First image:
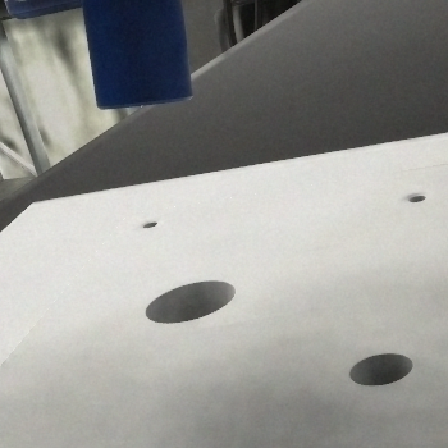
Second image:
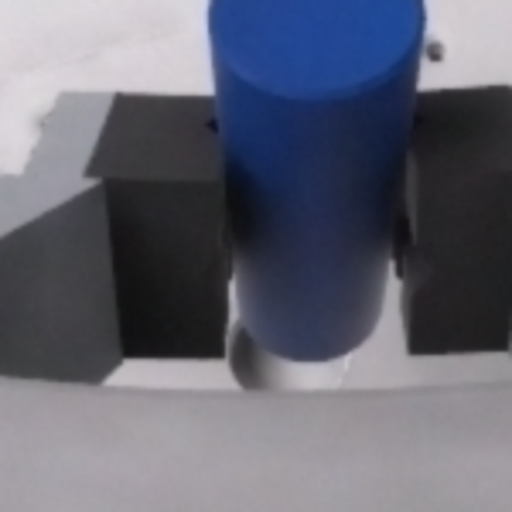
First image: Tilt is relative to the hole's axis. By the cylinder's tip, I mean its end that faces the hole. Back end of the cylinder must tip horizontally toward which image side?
Left
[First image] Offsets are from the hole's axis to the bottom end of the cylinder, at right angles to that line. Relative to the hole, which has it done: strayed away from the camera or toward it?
toward
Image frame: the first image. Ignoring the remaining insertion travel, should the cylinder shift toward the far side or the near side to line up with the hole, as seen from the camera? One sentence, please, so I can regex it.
It should shift toward the far side.
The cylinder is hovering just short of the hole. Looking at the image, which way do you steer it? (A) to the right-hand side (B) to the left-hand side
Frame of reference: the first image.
B
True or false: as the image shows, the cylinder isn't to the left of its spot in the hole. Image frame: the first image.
True
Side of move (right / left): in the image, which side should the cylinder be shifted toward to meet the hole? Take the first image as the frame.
Left
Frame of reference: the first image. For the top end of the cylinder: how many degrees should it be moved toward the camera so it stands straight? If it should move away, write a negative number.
+9.8°
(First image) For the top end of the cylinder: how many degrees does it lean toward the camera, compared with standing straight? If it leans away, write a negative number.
-9.8°
